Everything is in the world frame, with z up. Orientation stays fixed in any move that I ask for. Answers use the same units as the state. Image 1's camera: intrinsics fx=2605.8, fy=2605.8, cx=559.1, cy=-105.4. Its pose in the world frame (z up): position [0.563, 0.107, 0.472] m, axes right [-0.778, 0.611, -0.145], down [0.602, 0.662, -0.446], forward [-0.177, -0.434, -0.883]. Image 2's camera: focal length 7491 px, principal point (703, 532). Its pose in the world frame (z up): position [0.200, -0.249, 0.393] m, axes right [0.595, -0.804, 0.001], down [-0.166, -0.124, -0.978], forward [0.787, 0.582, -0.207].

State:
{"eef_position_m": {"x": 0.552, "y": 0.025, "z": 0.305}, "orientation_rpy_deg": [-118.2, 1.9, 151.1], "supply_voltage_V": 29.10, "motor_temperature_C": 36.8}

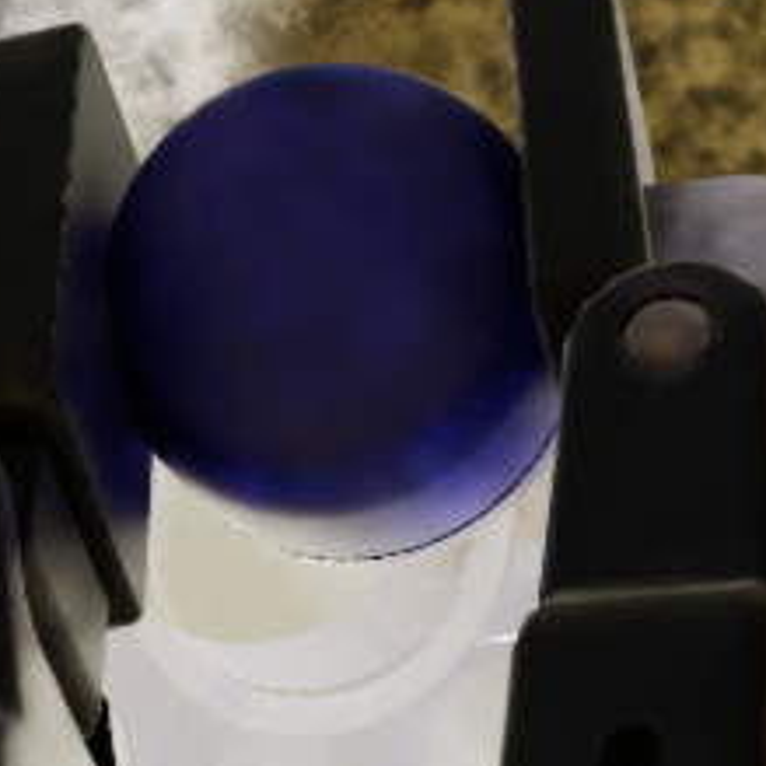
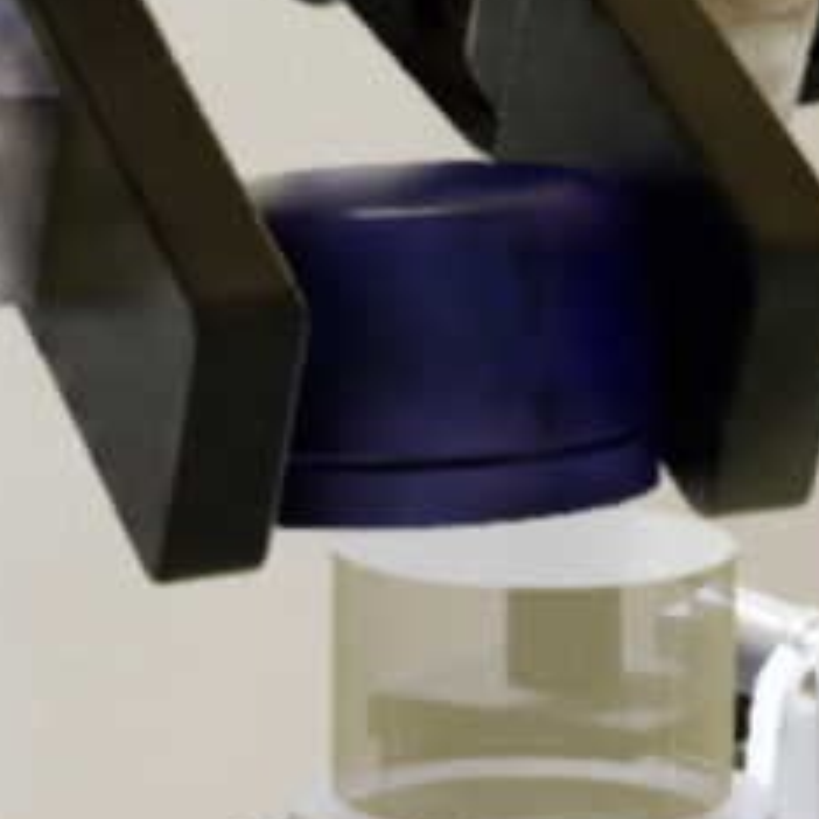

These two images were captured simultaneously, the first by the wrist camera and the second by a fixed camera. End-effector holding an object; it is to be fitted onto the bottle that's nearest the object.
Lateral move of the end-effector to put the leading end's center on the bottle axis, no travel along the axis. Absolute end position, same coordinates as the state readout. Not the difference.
{"x": 0.563, "y": 0.024, "z": 0.305}

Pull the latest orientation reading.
[-118.2, 1.9, 151.1]
